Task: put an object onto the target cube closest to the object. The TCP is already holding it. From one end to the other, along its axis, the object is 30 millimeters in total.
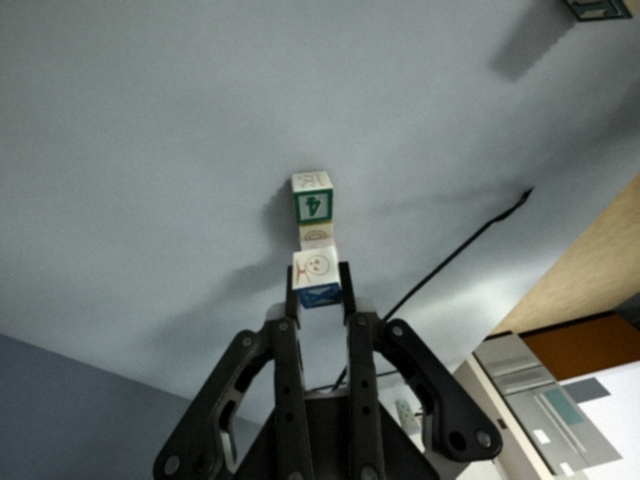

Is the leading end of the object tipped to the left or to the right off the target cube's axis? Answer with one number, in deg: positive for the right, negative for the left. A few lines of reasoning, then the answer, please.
Leading end at (317, 260)
30 mm back along its center line: (319, 296)
If it were straight, that would be at (325, 294)
The difference has a component of 5.9 px to the left
At about 1.53 px/mm, that's 5.9 / 1.53 = 3.9 mm
Its rear end leans asin(3.9 / 30) = 7° that way, so its leading end points to the right
Answer: 7
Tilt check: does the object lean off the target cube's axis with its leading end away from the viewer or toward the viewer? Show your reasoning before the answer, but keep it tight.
Leading end at (317, 260)
30 mm back along its center line: (319, 296)
If it were straight, that would be at (325, 294)
The difference has a component of 1.6 px away from the viewer
At about 0.85 px/mm, that's 1.6 / 0.85 = 1.9 mm
Its rear end leans asin(1.9 / 30) = 4° that way, so its leading end points toward the viewer
Answer: toward
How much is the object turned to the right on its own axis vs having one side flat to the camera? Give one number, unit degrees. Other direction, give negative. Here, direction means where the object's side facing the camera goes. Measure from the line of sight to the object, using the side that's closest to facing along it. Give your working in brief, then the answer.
Across its leading end, its midline runs from (298, 264) to (337, 256)
Square to the camera, that would run from (297, 261) to (337, 259)
So it's rolled about 11° to the left
Answer: -11
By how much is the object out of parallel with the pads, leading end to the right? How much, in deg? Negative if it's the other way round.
0
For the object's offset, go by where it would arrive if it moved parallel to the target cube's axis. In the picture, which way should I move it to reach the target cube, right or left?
right
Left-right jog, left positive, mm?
-4.0 mm
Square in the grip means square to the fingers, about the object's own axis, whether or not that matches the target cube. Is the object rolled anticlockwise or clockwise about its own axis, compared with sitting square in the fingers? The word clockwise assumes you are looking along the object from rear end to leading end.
anticlockwise
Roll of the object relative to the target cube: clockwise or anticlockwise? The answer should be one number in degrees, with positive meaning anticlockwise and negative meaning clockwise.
12
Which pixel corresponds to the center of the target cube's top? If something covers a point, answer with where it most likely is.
(316, 232)
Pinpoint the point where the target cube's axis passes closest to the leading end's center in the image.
(322, 259)
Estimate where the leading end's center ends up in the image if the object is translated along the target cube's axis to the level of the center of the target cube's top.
(311, 232)
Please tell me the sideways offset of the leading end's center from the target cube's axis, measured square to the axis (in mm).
4.1 mm
